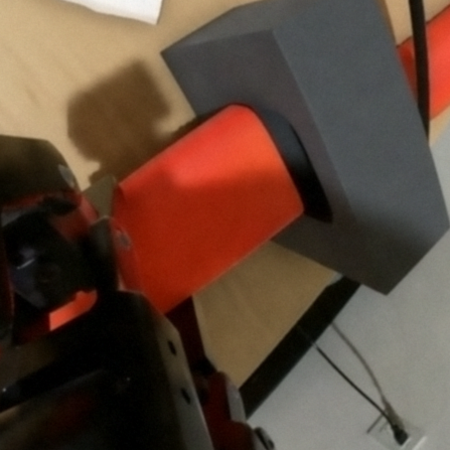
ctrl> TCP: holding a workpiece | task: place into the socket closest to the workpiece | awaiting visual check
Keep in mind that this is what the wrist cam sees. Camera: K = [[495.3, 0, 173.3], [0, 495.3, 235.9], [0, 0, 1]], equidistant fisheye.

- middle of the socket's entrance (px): (293, 167)
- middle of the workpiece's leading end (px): (268, 158)
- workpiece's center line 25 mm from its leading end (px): (206, 204)
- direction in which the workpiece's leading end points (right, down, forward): [0.80, -0.59, 0.11]
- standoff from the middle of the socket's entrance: 2.6 mm
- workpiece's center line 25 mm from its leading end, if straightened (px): (208, 205)
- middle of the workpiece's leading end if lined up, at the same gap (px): (287, 172)
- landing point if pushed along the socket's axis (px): (274, 154)
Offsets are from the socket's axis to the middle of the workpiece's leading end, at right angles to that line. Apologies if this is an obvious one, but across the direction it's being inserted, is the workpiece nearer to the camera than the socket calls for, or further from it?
further
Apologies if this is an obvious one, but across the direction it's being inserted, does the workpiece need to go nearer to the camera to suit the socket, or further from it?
nearer
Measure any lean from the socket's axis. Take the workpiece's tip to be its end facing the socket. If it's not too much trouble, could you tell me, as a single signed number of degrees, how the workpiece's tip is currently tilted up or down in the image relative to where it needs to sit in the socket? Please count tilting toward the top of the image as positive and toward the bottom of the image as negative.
-2°
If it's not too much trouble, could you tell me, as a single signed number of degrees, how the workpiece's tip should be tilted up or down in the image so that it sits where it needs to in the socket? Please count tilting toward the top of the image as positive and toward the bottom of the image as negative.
+2°
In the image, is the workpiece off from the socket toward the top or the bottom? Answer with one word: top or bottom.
top
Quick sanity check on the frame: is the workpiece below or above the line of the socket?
Above
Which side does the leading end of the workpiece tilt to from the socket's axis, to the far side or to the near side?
near side
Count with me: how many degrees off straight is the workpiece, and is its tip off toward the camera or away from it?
4 degrees, toward the camera.
